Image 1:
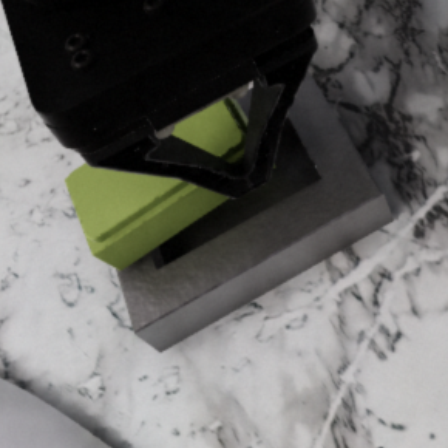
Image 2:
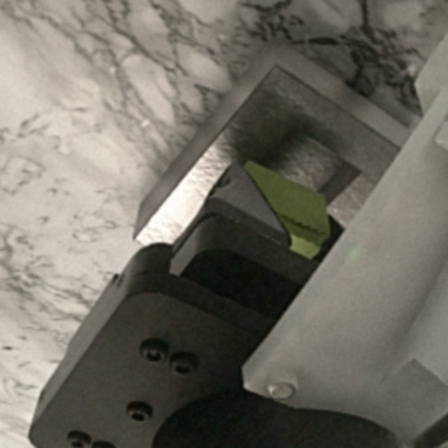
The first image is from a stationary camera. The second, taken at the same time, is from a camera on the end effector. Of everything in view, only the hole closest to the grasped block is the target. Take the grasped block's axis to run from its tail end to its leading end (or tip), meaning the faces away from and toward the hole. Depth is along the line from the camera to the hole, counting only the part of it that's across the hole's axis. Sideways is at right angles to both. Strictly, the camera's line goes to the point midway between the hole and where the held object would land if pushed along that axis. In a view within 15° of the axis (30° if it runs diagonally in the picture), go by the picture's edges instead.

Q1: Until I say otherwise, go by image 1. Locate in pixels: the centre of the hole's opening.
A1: (224, 186)
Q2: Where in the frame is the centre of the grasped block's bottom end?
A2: (181, 182)
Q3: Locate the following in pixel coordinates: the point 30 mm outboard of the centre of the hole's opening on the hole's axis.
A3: (194, 144)
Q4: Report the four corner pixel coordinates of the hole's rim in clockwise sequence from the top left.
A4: (131, 194), (285, 110), (322, 178), (156, 270)
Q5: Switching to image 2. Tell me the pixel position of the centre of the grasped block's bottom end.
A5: (238, 231)
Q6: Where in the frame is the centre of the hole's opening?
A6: (272, 207)
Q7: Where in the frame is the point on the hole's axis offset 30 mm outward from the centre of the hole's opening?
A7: (274, 265)
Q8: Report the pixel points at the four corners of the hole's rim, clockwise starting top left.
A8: (290, 125), (363, 171), (256, 275), (188, 240)
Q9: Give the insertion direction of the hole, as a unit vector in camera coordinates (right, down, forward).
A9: [0.00, -0.59, 0.81]
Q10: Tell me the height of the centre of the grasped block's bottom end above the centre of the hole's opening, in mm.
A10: 5.9
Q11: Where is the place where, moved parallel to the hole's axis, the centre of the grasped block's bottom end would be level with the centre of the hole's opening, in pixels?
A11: (239, 221)
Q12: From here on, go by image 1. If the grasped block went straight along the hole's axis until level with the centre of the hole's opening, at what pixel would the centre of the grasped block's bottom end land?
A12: (187, 190)
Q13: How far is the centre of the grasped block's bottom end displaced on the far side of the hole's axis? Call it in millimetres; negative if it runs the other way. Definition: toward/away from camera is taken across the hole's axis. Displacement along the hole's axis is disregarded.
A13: +8.6
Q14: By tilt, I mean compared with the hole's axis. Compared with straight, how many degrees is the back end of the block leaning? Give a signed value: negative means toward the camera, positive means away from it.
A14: -3°
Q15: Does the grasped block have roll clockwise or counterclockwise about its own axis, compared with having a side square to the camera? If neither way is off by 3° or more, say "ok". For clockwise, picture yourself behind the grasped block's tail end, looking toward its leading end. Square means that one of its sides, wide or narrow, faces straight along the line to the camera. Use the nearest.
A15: clockwise
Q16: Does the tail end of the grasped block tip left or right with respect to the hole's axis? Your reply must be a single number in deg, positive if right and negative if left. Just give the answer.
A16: -5
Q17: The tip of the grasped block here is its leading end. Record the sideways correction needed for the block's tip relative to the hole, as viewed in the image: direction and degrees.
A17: Left, 5°
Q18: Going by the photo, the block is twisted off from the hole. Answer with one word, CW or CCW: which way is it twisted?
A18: CCW
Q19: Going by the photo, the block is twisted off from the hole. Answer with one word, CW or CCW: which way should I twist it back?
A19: CW
